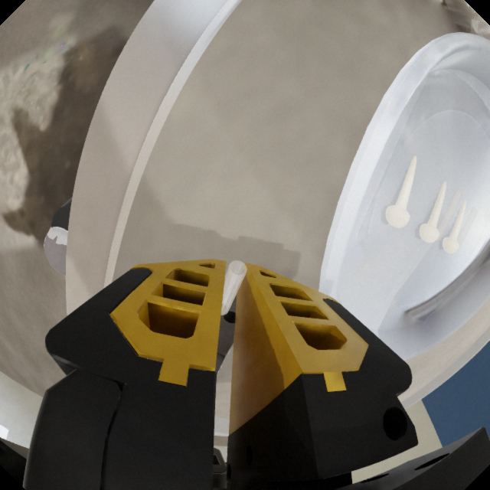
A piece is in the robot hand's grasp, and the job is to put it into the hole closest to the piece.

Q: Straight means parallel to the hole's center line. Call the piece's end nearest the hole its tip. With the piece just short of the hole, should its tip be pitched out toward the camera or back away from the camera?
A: Out toward the camera
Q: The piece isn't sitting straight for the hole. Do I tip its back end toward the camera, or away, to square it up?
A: Away
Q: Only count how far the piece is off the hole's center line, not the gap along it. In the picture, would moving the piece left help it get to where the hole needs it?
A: No
